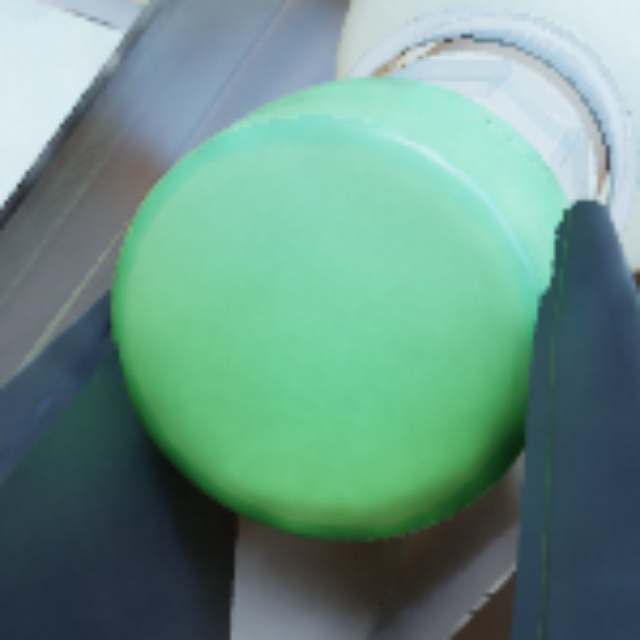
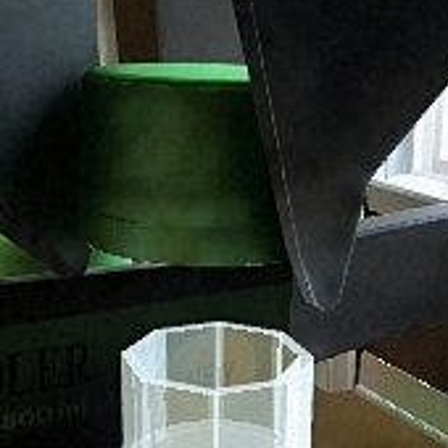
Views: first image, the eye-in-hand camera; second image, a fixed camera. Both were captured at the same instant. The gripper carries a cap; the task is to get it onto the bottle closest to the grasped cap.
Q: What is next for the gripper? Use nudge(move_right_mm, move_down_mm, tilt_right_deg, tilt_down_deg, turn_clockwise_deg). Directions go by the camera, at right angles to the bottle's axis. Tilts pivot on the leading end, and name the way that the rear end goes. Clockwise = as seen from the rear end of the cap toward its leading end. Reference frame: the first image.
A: nudge(1.1, -1.1, -1, 2, 0)
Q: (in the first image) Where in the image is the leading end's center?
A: [383, 272]
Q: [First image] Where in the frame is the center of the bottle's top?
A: [438, 212]
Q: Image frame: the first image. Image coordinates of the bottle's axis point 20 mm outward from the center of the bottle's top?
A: [378, 282]
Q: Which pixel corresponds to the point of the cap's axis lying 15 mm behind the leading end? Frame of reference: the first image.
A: [329, 330]
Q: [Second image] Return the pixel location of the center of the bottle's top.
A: [216, 355]
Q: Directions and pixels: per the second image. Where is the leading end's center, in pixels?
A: [202, 233]
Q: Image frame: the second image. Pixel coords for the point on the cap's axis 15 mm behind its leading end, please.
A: [206, 88]
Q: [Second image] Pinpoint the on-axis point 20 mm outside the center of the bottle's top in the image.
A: [217, 172]
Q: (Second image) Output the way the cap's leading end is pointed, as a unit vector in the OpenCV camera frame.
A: [-0.03, 0.97, 0.24]
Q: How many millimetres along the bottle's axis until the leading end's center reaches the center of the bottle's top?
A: 13.6 mm
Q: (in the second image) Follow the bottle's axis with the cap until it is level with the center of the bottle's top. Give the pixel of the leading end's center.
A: [202, 356]
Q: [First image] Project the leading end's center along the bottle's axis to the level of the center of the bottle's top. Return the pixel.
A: [423, 226]
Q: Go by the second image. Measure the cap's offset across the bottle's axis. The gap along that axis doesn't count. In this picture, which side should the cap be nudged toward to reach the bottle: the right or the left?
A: It should be nudged toward the right.
